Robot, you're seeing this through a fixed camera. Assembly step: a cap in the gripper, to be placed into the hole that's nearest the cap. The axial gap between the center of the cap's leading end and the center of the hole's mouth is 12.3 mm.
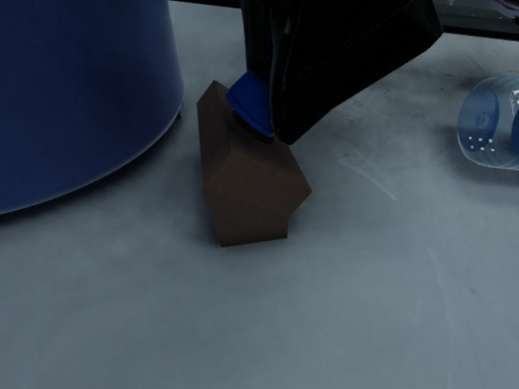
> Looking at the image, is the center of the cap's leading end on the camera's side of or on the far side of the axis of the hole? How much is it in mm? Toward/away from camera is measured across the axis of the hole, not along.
27.9 mm to the camera's side

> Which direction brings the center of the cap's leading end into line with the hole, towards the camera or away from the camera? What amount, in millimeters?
27.9 mm away

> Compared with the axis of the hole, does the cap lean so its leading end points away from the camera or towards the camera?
Towards

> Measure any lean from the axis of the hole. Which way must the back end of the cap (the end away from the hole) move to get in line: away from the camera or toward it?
Toward it

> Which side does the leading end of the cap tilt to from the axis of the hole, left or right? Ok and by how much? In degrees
6° left

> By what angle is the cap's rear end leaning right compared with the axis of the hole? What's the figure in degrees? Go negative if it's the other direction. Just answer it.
6

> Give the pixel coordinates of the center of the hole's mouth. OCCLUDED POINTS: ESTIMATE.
[253, 127]

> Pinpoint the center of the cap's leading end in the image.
[249, 114]

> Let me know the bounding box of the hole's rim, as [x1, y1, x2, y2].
[231, 110, 274, 144]

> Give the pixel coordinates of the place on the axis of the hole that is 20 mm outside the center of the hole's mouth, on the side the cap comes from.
[274, 101]

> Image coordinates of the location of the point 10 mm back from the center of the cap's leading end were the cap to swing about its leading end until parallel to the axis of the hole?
[262, 99]

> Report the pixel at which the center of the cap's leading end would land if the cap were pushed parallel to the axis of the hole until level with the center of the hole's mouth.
[234, 133]
